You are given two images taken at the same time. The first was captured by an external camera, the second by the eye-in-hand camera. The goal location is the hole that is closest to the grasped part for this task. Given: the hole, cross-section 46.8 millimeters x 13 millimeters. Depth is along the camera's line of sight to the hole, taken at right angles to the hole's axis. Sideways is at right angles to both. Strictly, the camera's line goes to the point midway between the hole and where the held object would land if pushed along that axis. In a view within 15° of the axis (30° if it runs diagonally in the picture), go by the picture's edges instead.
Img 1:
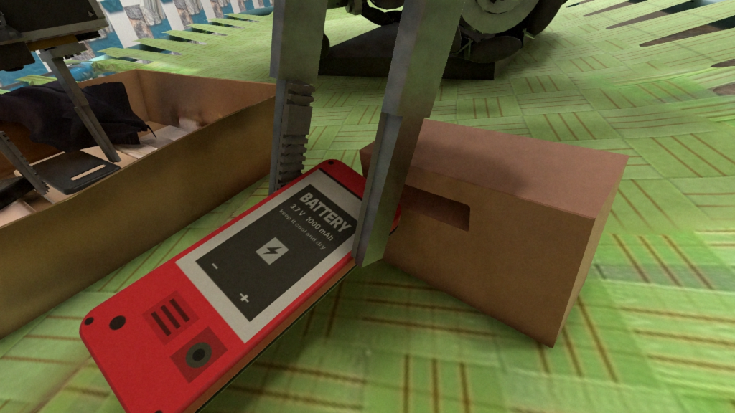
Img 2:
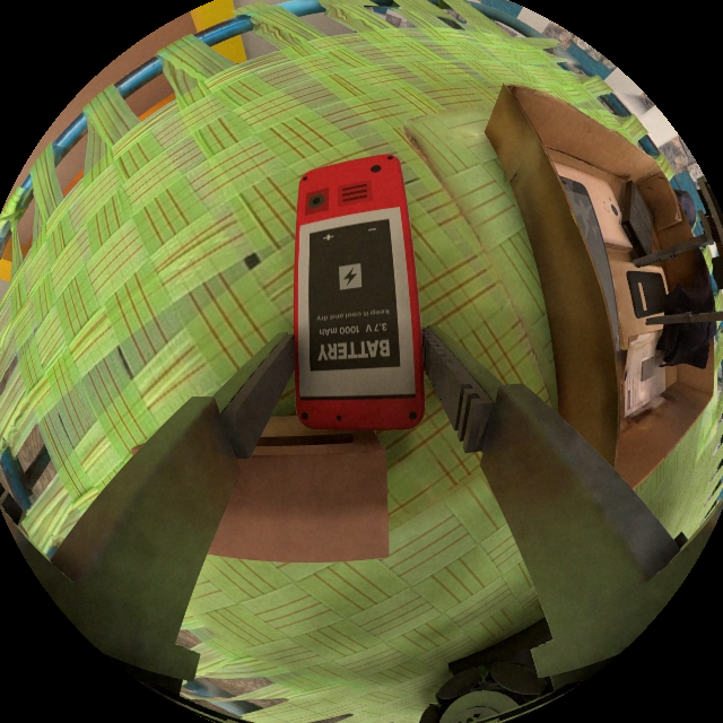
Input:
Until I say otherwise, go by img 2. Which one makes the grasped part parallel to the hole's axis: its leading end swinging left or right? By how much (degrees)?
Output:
Right, 1°

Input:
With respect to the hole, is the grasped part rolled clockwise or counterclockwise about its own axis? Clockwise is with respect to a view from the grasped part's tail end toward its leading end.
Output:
Clockwise

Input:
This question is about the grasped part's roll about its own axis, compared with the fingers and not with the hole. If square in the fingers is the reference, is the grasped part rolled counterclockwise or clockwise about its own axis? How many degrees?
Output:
Clockwise, 14°

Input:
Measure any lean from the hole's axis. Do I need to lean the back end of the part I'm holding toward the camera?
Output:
Yes.

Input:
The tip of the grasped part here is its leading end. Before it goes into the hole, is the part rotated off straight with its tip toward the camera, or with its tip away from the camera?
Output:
It's rotated with its tip toward the camera.
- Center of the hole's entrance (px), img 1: (418, 201)
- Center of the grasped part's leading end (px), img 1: (367, 187)
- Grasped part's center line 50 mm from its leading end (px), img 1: (281, 253)
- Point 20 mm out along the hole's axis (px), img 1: (389, 226)
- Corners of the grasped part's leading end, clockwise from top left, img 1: (336, 156), (403, 203), (399, 220), (336, 174)
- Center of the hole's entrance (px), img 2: (289, 440)
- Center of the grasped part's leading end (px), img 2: (361, 427)
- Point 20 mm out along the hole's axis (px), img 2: (284, 386)
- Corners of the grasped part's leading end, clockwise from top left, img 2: (302, 429), (316, 423), (418, 423), (417, 430)
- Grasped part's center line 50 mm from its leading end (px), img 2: (355, 290)
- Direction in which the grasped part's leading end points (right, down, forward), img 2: [0.04, 1.00, -0.06]
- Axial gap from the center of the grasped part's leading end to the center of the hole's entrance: 3.6 mm
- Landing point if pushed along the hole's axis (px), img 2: (361, 437)
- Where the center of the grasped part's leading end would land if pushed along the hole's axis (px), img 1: (372, 184)

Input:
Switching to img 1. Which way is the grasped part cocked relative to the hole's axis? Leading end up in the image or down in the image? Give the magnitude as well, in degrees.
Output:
Up, 1°

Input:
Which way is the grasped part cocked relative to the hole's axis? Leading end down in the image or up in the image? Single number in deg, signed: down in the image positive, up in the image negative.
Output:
-1
